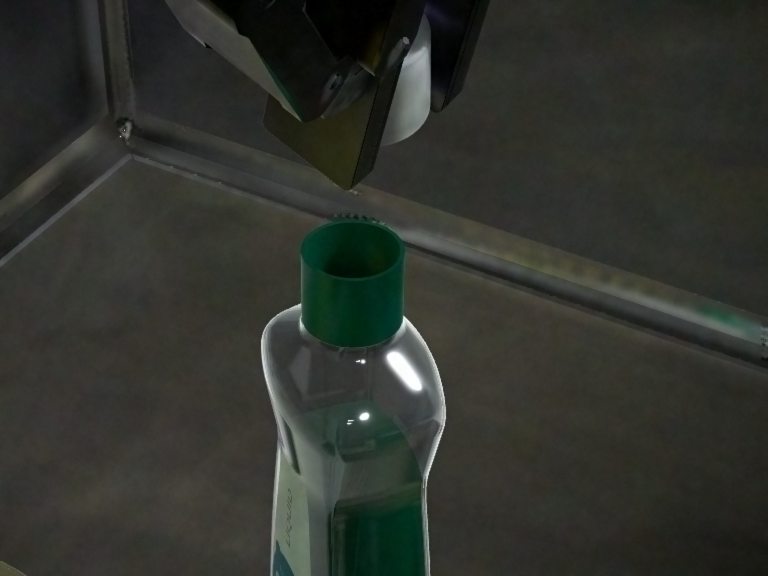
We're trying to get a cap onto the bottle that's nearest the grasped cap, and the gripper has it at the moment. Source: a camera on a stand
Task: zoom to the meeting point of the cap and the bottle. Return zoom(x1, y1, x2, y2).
zoom(240, 0, 550, 310)
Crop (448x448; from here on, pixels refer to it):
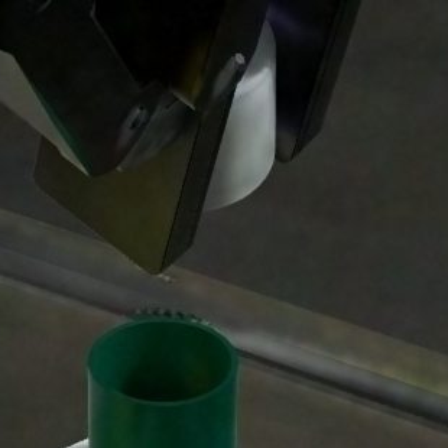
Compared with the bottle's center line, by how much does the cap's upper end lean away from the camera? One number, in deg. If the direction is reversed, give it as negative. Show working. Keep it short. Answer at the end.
Bottom at (185, 150)
10 mm back along its center line: (184, 93)
If it were straight, that would be at (186, 83)
The difference has a component of 8.8 px towards the camera
At about 4.09 px/mm, that's 8.8 / 4.09 = 2.2 mm
Its upper end leans asin(2.2 / 10) = 13° that way, so its bottom points away from the camera
=> -13
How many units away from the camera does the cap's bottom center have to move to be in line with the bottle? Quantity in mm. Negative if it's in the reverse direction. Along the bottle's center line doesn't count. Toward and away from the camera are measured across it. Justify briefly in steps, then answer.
Bottom at (185, 150), bottle at (163, 361)
Gap along the axis ≈ 32.1 mm
Pushed straight on, it lands at (182, 353)
Its miss has a component of 7.5 px away from the camera
Scale that way ≈ 4.36 px/mm
Offset = 7.5 / 4.36 = 1.7 mm
=> -1.7
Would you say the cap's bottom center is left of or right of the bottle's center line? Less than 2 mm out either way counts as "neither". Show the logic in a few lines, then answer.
Bottom at (185, 150), bottle at (163, 361)
Gap along the axis ≈ 32.1 mm
Pushed straight on, it lands at (182, 353)
Its miss has a component of 19.5 px right
Scale that way ≈ 7.45 px/mm
Offset = 19.5 / 7.45 = 2.6 mm
=> Right
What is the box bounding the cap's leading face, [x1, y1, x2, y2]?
[96, 88, 274, 214]
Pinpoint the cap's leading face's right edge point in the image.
(275, 150)
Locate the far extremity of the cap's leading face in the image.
(186, 88)
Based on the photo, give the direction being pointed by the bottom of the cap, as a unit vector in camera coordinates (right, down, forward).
[0.01, 0.65, 0.76]
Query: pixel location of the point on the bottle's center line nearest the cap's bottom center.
(165, 157)
